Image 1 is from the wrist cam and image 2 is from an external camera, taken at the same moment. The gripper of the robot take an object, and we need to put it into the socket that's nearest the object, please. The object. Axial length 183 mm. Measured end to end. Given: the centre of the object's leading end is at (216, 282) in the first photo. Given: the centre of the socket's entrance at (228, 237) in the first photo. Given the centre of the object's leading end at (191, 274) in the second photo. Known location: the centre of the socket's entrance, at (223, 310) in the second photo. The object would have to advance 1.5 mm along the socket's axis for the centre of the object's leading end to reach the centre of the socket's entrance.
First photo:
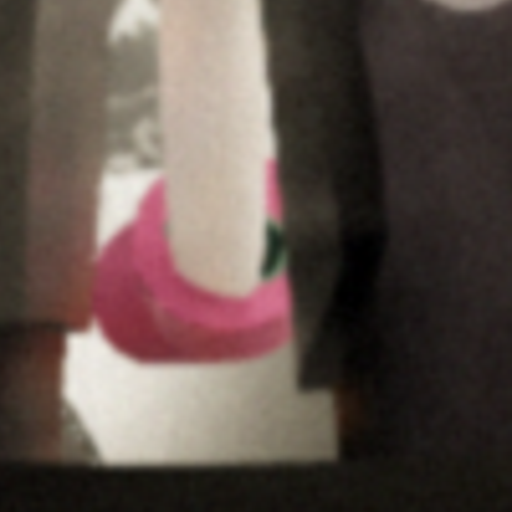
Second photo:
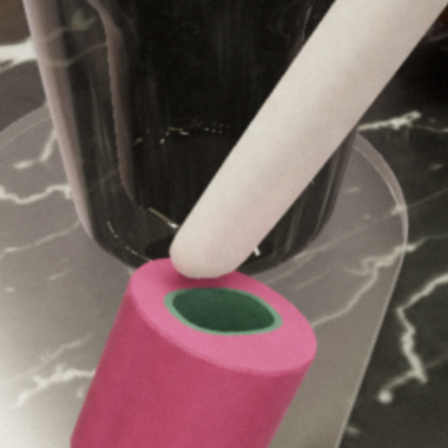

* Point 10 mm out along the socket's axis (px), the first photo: (227, 222)
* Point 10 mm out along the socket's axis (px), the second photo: (249, 252)
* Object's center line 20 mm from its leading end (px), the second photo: (266, 172)
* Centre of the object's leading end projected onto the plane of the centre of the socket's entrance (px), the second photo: (188, 282)
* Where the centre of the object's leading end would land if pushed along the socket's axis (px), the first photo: (216, 284)
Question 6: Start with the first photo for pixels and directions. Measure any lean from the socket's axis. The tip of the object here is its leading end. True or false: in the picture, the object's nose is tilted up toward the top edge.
False
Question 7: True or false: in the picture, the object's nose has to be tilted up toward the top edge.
True
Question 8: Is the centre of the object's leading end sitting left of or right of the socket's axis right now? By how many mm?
1.8 mm left
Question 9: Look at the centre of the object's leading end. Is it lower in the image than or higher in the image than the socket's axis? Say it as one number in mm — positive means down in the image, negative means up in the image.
7.3
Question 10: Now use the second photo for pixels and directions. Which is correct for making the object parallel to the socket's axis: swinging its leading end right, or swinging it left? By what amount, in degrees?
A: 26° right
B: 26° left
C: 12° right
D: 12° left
C
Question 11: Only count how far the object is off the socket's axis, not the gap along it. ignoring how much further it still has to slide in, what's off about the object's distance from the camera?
it's too far
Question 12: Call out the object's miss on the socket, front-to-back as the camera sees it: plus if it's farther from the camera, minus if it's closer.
+3.9 mm
